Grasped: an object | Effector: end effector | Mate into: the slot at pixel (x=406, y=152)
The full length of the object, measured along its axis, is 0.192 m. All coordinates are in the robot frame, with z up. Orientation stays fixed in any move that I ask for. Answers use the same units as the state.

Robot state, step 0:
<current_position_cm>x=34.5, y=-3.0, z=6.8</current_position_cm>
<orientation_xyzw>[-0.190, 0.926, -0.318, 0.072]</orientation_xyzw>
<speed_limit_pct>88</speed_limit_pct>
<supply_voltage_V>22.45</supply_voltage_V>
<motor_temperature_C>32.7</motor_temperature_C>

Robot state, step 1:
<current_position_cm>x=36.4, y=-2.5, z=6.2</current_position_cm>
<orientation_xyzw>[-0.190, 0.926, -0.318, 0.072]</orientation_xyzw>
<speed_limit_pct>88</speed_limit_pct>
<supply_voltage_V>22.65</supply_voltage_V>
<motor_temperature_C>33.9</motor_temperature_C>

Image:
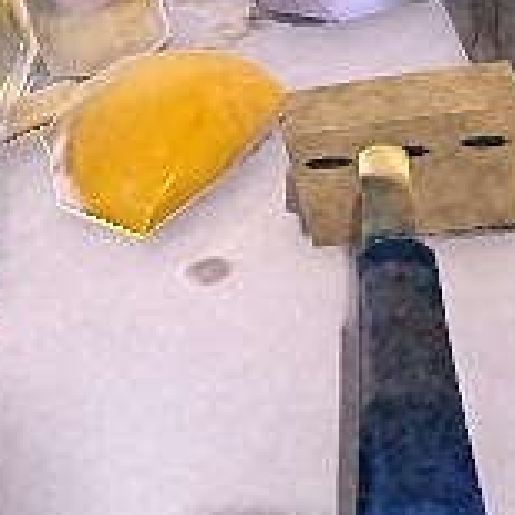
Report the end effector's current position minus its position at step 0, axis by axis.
x=1.9, y=0.5, z=-0.6
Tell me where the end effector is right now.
x=36.4, y=-2.5, z=6.2
